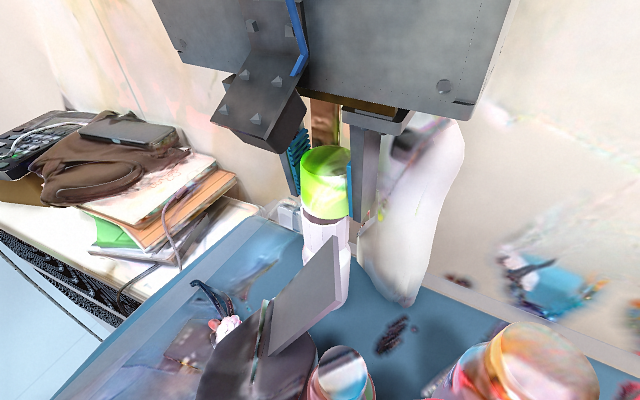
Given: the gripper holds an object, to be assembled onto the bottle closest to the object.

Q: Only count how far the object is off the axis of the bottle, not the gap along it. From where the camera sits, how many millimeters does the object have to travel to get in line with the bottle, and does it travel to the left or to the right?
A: 4 mm, to the left
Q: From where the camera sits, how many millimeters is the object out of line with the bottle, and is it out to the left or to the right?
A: 4 mm, to the right
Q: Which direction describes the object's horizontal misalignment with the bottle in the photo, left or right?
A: Right
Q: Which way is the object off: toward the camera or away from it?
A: Away from the camera, 7 mm.
